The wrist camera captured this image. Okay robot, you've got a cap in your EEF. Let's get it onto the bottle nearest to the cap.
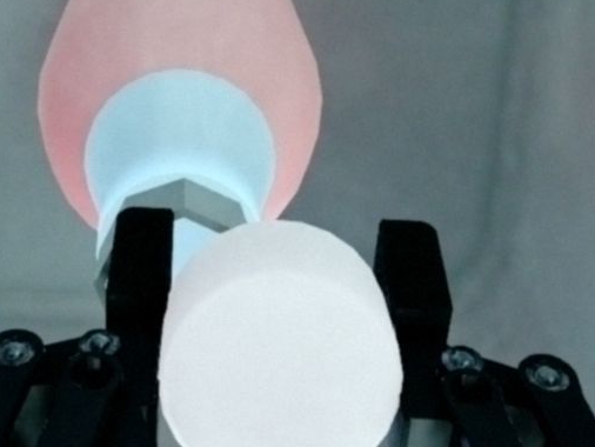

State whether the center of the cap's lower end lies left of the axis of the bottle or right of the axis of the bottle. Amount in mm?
12.9 mm right

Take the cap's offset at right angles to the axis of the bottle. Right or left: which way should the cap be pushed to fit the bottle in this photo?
It should be pushed to the left.

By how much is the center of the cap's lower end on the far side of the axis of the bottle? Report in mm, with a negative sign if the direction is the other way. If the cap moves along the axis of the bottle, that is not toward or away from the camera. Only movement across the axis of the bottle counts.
-0.4

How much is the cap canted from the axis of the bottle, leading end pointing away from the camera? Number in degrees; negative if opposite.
1.3

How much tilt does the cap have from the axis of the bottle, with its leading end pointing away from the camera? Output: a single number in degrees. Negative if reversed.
1.3

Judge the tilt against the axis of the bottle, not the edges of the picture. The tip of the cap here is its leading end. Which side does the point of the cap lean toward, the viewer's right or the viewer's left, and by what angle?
The viewer's right, 1.7°

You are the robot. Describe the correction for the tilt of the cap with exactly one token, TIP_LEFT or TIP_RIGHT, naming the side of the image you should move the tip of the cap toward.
TIP_LEFT
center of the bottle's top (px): (179, 288)
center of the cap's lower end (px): (275, 326)
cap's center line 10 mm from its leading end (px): (278, 360)
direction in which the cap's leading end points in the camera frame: [0.00, -0.19, 0.98]
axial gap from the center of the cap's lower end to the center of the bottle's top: 15.0 mm
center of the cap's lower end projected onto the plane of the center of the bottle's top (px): (267, 279)
